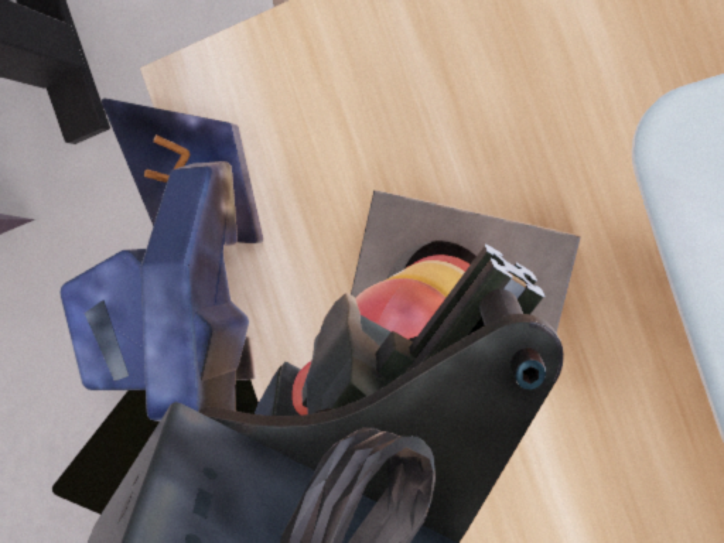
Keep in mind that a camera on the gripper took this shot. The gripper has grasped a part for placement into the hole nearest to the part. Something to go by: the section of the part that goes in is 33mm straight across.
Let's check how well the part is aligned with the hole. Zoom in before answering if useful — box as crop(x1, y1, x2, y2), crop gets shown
crop(330, 160, 550, 380)
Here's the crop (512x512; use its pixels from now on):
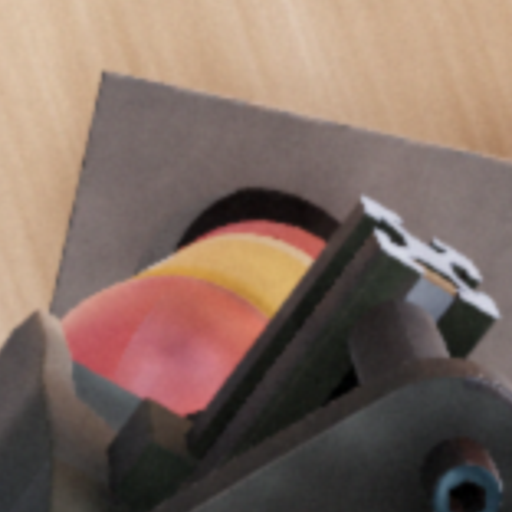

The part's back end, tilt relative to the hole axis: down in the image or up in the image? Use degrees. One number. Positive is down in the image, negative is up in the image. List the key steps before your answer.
Leading end at (264, 333)
30 mm back along its center line: (213, 378)
If it were straight, that would be at (234, 356)
The difference has a component of 22.5 px down in the image
At about 7.75 px/mm, that's 22.5 / 7.75 = 2.9 mm
Its back end leans asin(2.9 / 30) = 6° that way, so its leading end points up in the image
Answer: 6

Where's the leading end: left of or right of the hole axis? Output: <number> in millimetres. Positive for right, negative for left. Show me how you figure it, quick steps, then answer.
Leading end at (264, 333), hole at (252, 314)
Gap along the axis ≈ 3.4 mm
Pushed straight in, it lands at (267, 331)
Its miss has a component of 15.1 px right
Scale that way ≈ 6.86 px/mm
Offset = 15.1 / 6.86 = 2.2 mm
Answer: 2.2

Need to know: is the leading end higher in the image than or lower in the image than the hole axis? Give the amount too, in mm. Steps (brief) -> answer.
Leading end at (264, 333), hole at (252, 314)
Gap along the axis ≈ 3.4 mm
Pushed straight in, it lands at (267, 331)
Its miss has a component of 16.3 px down in the image
Scale that way ≈ 6.86 px/mm
Offset = 16.3 / 6.86 = 2.4 mm
Answer: 2.4 mm lower

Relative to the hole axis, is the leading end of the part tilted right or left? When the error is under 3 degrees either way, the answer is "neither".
Right

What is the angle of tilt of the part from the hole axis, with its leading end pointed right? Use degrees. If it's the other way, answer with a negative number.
5

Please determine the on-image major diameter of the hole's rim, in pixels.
254

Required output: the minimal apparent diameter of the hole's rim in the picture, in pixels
248

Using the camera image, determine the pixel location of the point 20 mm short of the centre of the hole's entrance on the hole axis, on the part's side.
(232, 327)

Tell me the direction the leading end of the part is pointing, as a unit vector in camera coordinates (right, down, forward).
[0.31, -0.15, 0.94]

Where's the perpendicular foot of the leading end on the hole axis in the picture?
(249, 316)
